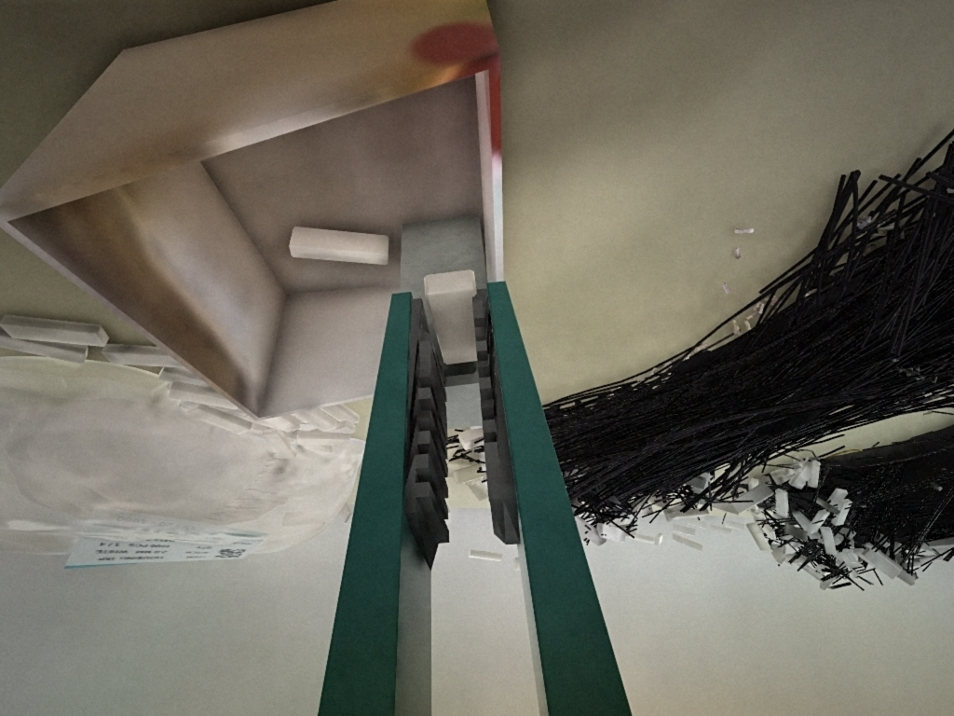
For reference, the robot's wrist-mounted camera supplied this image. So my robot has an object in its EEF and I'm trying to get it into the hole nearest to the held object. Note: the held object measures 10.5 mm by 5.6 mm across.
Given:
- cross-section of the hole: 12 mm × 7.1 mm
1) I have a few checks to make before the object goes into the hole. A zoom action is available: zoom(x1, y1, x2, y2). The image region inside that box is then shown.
zoom(320, 230, 510, 420)
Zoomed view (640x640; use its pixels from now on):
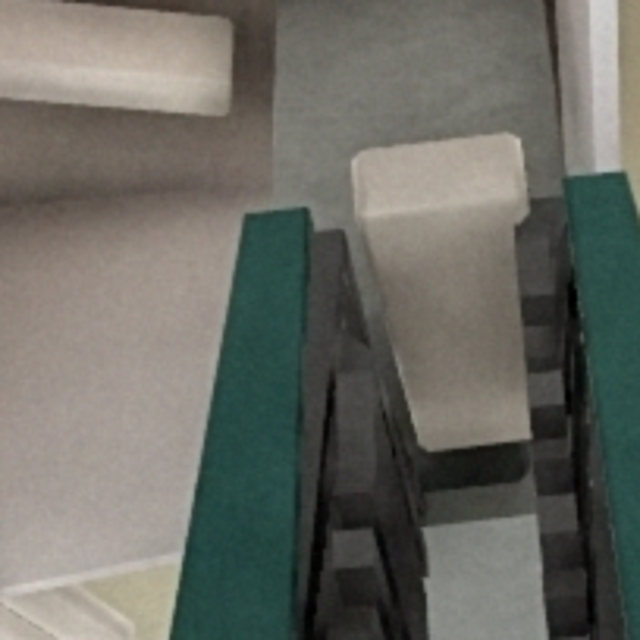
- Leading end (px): [483, 417]
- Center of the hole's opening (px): [454, 451]
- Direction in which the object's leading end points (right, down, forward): [0.05, 0.45, 0.89]
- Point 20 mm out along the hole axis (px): [416, 301]
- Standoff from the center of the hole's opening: 1.1 mm
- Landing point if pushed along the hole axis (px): [484, 425]

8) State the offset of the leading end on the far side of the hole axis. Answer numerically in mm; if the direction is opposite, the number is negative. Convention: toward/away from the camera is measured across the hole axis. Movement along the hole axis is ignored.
1.8

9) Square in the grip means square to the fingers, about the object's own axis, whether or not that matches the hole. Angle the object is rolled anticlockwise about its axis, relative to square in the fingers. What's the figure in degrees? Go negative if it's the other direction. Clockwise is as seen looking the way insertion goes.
1

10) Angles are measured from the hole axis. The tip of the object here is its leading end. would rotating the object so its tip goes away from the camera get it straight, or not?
no

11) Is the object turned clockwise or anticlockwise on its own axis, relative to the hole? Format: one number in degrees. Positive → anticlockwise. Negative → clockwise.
1
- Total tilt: 5°
